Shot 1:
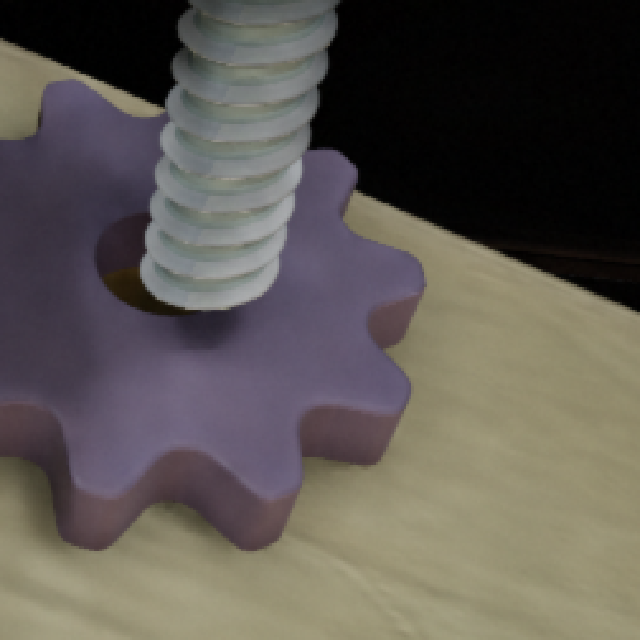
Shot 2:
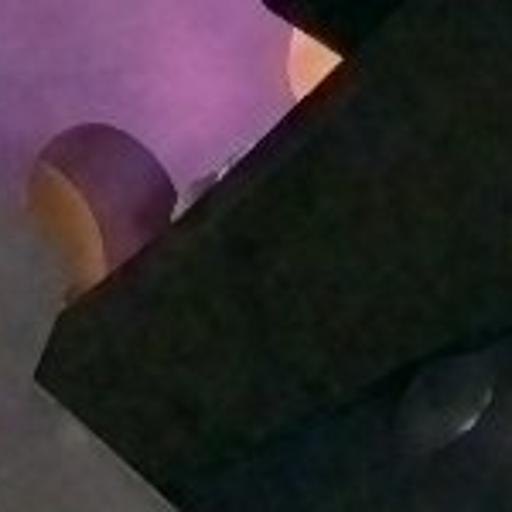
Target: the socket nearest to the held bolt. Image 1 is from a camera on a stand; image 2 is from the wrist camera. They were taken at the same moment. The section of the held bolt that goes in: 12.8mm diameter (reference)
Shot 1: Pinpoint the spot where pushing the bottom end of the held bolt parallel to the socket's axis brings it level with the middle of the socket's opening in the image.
[190, 312]
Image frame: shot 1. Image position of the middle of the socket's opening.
[163, 261]
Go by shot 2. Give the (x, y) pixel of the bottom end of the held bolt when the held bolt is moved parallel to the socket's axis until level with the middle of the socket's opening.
[183, 271]
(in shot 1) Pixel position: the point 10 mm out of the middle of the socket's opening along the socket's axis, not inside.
[182, 189]
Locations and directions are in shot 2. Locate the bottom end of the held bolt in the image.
[230, 256]
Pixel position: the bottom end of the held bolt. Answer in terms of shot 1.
[199, 280]
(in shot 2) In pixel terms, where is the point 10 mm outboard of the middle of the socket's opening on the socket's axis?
[213, 187]
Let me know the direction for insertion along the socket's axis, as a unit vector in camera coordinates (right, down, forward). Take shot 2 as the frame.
[-0.73, 0.30, 0.61]
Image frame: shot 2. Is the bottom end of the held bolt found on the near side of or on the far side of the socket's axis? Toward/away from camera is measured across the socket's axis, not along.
far side
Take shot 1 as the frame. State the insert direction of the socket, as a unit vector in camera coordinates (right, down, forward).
[-0.22, 0.74, 0.63]
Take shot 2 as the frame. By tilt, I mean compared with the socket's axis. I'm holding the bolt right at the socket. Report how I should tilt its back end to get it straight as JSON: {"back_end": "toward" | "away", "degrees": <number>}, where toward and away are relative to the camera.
{"back_end": "away", "degrees": 4}
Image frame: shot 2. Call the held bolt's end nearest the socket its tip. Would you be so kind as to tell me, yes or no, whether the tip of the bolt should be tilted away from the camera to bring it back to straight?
No
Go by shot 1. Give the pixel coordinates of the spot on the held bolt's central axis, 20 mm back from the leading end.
[230, 118]
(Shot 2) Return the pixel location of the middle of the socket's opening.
[109, 224]
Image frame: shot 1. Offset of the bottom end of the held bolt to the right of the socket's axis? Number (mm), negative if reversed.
3.7
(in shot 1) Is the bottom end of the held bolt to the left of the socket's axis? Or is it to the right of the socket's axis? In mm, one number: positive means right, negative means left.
3.7
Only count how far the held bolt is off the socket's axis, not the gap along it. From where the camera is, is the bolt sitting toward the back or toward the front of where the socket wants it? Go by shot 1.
front
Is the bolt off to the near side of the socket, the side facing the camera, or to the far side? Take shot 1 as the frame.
near
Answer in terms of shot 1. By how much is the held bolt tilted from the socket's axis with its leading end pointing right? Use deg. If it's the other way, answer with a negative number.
3
